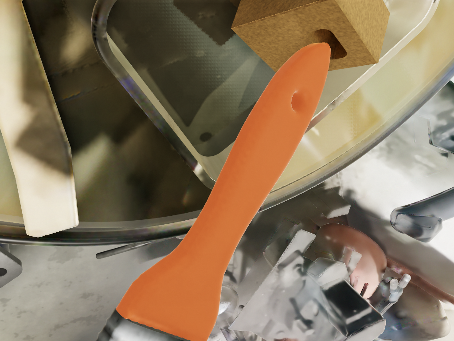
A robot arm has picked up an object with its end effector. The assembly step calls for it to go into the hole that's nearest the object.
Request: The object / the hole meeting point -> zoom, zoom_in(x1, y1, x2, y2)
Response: zoom_in(180, 0, 410, 230)
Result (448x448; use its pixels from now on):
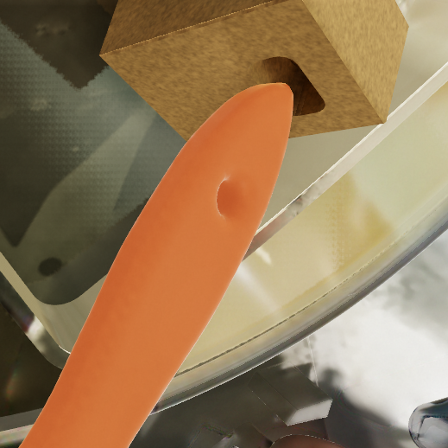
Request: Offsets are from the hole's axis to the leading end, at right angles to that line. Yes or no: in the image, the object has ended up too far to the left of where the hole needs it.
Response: Yes
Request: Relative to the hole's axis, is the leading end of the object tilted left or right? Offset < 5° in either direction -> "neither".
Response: Right
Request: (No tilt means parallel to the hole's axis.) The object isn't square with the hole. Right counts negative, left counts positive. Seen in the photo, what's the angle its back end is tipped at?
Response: 11.8°
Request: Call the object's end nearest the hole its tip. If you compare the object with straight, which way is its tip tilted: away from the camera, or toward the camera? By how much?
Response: Away from the camera, 2.4 degrees
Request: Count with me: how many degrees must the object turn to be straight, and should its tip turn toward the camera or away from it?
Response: 2.4 degrees, toward the camera.
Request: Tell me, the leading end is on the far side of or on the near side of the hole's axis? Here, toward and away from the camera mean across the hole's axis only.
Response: Near side
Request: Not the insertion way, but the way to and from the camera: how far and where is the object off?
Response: 3.1 mm too close to the camera
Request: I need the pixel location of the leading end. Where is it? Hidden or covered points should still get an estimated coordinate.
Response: (277, 88)
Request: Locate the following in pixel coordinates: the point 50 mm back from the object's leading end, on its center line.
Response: (154, 307)
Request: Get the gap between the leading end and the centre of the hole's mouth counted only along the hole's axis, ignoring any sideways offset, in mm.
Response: 2.6 mm
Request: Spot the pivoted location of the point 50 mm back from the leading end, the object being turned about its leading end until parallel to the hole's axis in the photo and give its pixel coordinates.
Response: (209, 332)
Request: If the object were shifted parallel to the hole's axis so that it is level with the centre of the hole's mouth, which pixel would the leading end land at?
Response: (281, 76)
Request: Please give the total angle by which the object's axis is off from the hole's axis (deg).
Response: 12.1°
